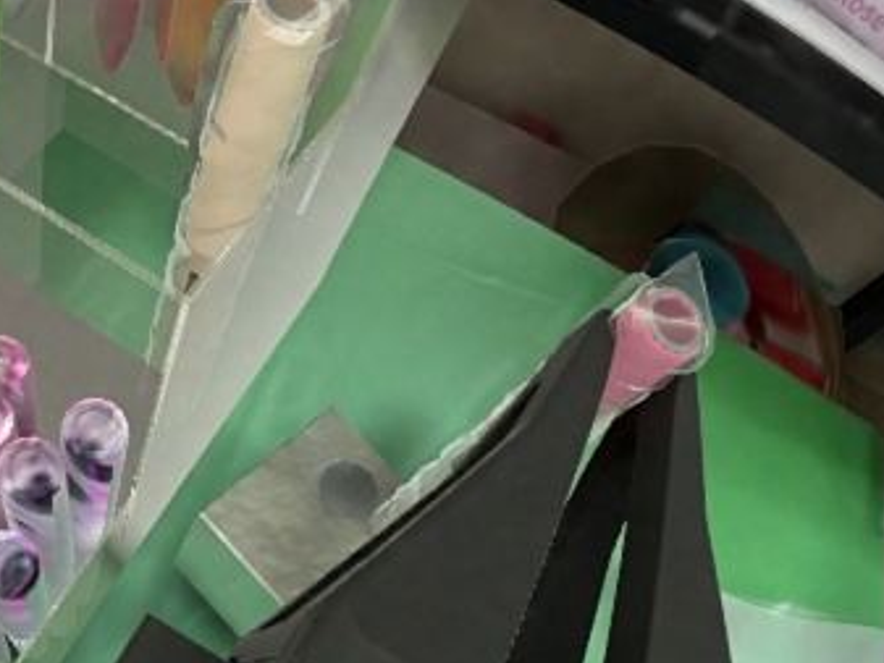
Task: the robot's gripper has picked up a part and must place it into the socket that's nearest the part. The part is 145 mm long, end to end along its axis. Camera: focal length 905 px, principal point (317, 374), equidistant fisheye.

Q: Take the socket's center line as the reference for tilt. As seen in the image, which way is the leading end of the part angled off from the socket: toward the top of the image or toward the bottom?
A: top
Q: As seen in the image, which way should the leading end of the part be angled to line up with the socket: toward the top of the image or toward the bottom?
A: bottom
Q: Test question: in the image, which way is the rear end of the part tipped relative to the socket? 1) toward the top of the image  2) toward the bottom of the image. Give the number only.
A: 2
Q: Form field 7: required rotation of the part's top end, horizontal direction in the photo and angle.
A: Right, 3°
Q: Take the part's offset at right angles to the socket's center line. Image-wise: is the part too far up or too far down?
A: Too far down
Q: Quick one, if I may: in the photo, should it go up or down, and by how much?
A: Up, 10.3 mm
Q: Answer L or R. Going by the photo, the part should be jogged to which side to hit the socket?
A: L
